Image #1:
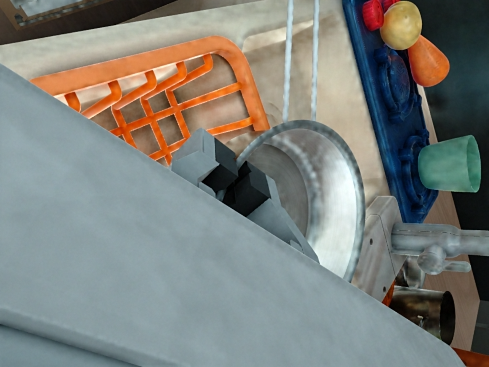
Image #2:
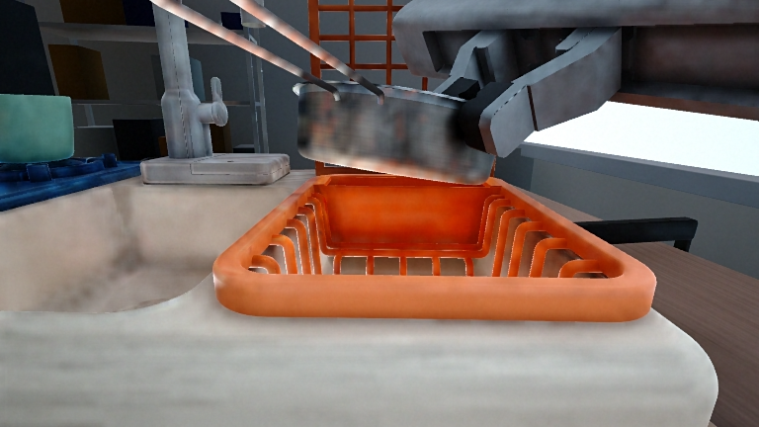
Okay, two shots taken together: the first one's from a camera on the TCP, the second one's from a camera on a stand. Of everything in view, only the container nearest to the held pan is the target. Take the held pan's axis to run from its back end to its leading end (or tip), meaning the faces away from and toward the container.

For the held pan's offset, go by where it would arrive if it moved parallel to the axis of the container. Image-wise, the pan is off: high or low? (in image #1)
Low

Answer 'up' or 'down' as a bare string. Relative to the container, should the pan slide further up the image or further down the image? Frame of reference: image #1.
up

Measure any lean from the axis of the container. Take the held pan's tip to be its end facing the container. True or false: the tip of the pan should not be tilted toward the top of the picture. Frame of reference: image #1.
True

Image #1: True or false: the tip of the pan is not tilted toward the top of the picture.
False

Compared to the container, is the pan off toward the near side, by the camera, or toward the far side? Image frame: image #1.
Toward the far side, 12.5 mm.

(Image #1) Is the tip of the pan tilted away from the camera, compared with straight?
Yes

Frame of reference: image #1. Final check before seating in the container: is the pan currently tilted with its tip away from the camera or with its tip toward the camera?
It is tilted with its tip 3° away from the camera.
